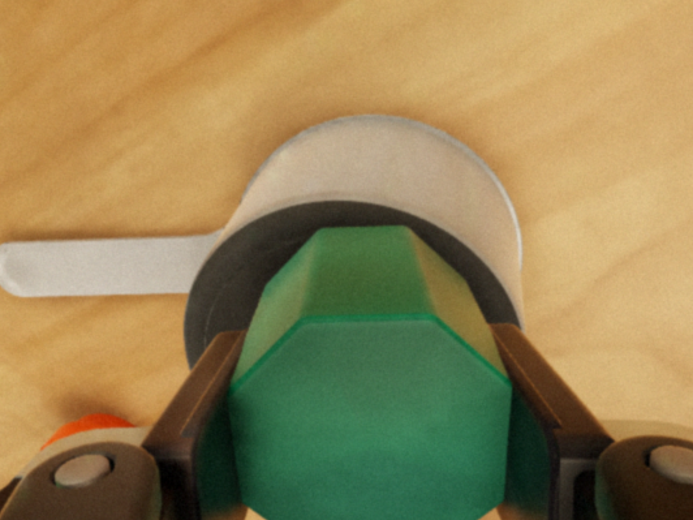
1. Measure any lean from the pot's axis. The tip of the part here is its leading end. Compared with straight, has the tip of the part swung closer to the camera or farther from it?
farther

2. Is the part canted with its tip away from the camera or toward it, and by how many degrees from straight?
Tip away from the camera, 6°

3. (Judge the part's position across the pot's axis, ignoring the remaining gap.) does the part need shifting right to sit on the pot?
no

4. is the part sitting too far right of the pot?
yes

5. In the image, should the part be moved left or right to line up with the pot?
Left

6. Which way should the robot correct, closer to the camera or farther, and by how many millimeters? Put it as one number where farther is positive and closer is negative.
+16.0 mm

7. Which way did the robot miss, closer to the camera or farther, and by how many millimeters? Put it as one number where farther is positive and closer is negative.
-16.0 mm

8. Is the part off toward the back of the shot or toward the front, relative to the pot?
Toward the front

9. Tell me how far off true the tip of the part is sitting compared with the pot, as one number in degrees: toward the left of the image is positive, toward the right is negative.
6°

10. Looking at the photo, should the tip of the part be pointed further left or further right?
It should be pointed further right.

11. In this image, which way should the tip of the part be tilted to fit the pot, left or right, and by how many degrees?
Right, 6 degrees
